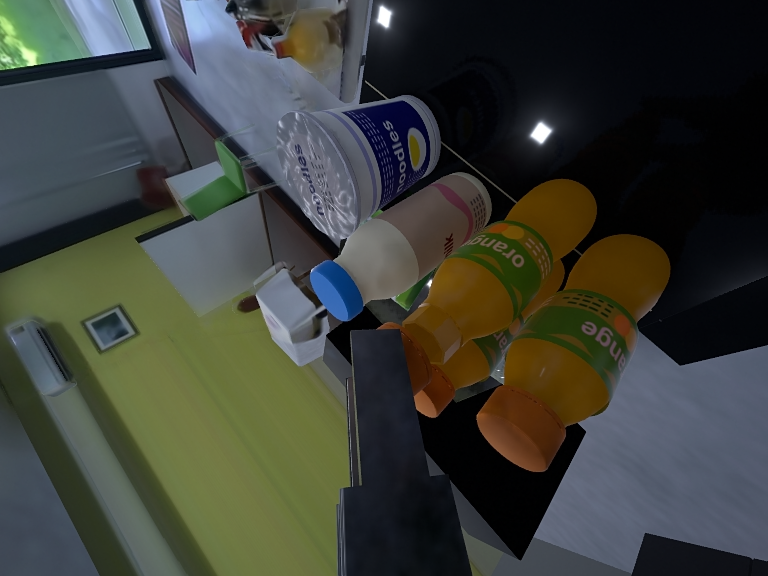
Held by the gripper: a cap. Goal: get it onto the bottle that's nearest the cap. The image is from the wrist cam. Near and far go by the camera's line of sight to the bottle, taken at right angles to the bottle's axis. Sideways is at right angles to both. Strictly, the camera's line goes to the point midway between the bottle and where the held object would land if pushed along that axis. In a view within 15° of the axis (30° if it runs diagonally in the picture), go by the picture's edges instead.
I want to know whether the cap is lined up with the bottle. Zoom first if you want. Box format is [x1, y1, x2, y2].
[350, 260, 490, 400]
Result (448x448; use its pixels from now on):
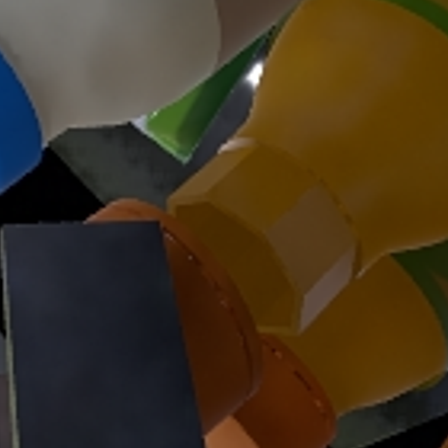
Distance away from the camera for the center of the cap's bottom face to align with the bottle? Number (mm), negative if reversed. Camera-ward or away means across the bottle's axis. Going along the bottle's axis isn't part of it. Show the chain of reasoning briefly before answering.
Leading end at [177, 298], bottle at [231, 265]
Gap along the axis ≈ 10.7 mm
Pushed straight on, it lands at [226, 251]
Its miss has a component of 6.2 px towards the camera
Scale that way ≈ 3.12 px/mm
Offset = 6.2 / 3.12 = 2.0 mm
Final answer: 2.0
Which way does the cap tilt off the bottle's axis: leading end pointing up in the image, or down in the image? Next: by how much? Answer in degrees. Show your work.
Leading end at [177, 298]
10 mm back along its center line: [124, 339]
If it were straight, that would be at [127, 345]
The difference has a component of 6.9 px up in the image
At about 7.57 px/mm, that's 6.9 / 7.57 = 0.9 mm
Its tail end leans asin(0.9 / 10) = 5° that way, so its leading end points down in the image
Final answer: 5° down
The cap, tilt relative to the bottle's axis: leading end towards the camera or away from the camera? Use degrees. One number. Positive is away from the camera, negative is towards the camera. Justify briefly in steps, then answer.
Leading end at [177, 298]
10 mm back along its center line: [124, 339]
If it were straight, that would be at [127, 345]
The difference has a component of 1.9 px towards the camera
At about 2.5 px/mm, that's 1.9 / 2.5 = 0.8 mm
Its tail end leans asin(0.8 / 10) = 5° that way, so its leading end points away from the camera
Final answer: 5
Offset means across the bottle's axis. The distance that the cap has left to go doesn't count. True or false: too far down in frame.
False
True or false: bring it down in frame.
True
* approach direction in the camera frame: [0.70, -0.53, 0.47]
